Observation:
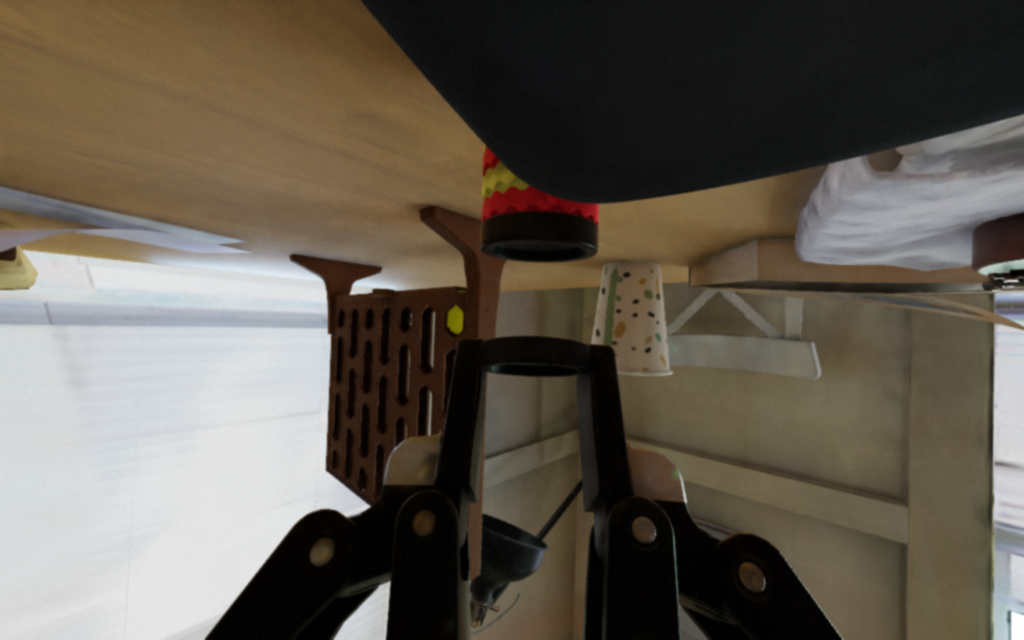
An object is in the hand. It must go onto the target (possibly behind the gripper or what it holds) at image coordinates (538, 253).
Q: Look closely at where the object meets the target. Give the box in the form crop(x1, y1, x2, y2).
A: crop(460, 190, 650, 380)
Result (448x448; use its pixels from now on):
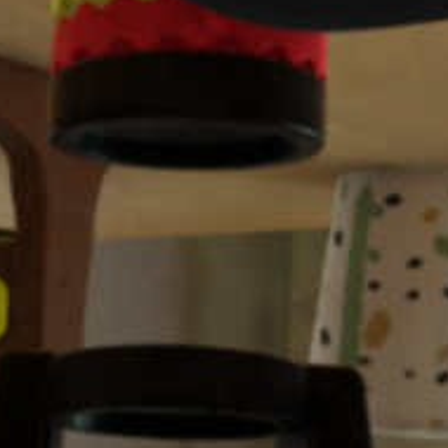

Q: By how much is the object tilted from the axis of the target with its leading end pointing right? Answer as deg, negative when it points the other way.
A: 0

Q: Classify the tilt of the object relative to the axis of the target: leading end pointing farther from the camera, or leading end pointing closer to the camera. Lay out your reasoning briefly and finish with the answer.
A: If it were straight, the object would be seen about 93° from end-on
It's seen about 79° from end-on
Its rear end leans 93 - 79 = 14° closer to the camera, so its leading end points farther from the camera
Answer: farther

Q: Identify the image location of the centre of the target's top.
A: [184, 148]

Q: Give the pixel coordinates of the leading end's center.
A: [174, 372]

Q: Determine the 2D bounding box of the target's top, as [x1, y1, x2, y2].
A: [49, 116, 325, 172]

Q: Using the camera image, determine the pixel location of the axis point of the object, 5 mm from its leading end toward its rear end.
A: [173, 414]

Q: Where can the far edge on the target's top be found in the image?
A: [183, 172]

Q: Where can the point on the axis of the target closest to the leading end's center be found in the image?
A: [176, 372]

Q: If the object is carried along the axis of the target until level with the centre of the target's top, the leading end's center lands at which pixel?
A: [182, 151]
